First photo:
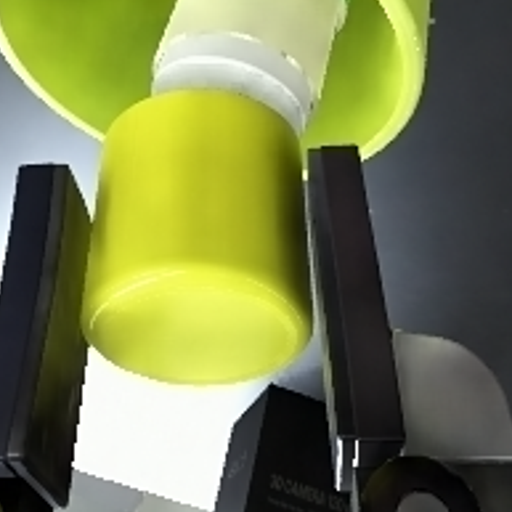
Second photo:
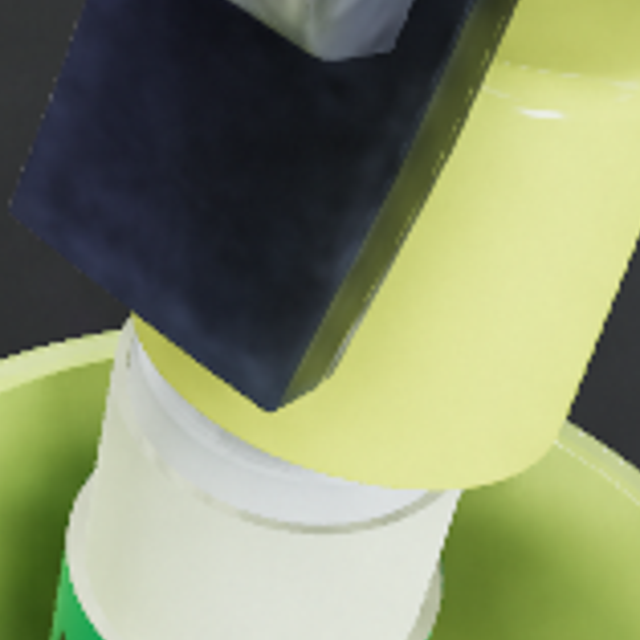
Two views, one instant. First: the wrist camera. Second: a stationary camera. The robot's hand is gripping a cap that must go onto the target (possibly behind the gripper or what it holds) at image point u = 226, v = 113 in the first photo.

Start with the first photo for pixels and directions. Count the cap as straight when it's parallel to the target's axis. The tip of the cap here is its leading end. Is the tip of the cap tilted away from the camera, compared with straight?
Yes
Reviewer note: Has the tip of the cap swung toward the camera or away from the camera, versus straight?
The tip has swung 7° away from the camera.
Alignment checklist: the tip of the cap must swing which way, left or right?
right
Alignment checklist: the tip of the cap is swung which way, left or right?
left
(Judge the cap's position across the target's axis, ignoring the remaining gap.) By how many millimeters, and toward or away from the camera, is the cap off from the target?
5 mm away from the camera.
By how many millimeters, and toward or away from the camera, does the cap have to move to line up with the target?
5 mm toward the camera.
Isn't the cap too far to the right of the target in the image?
No
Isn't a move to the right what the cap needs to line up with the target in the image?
Yes
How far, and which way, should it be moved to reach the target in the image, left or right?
2 mm right
